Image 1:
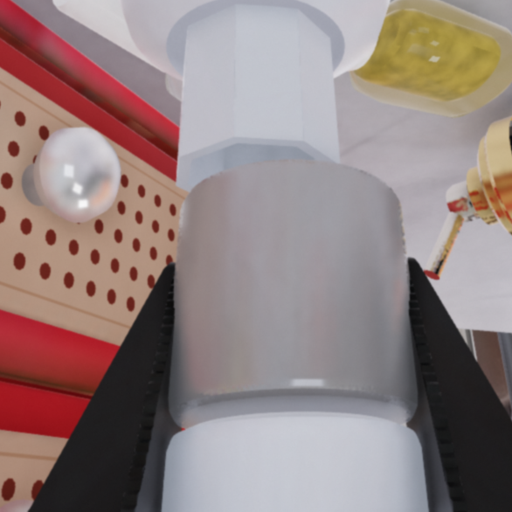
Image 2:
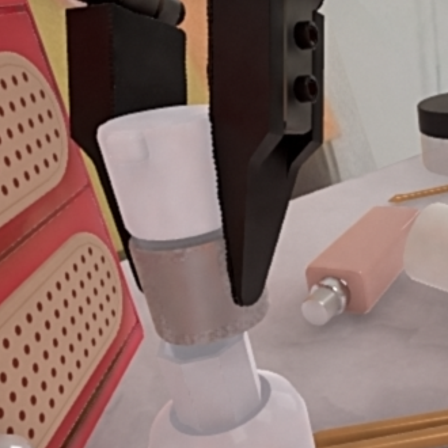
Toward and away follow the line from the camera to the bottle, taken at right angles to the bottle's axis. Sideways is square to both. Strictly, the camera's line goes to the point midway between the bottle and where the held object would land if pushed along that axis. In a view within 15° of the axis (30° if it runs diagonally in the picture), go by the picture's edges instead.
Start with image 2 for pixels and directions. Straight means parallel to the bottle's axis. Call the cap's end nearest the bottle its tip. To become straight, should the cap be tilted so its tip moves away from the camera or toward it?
It should be tilted so its tip moves away from the camera.

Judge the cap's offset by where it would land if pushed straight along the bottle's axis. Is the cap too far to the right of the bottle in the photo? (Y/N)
Y

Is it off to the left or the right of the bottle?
right

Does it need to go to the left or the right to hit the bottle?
left
